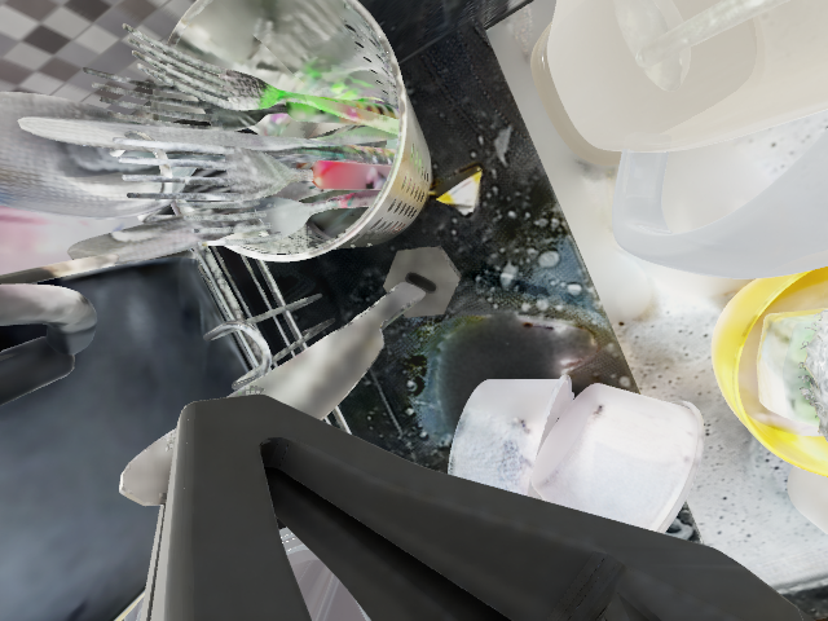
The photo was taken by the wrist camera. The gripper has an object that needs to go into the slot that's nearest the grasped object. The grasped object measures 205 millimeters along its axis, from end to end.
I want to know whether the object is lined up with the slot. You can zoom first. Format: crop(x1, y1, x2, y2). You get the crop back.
crop(340, 230, 470, 360)
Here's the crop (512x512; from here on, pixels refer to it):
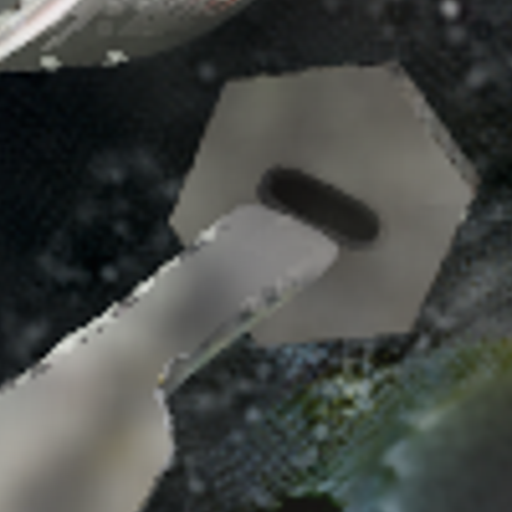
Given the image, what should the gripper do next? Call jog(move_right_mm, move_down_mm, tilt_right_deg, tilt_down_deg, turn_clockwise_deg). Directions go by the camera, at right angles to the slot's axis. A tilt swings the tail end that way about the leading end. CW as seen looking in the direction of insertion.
jog(1.5, -1.1, 0, -1, 0)
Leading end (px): [295, 226]
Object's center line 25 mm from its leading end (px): [269, 249]
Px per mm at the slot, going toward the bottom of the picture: 5.5
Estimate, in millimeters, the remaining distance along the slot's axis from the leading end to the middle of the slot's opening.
Can't tell exactly when looking along the axis: probably 0 to 24 mm. A look from the side would settle it.
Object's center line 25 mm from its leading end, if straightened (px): [270, 247]
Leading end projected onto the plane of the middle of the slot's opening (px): [310, 214]
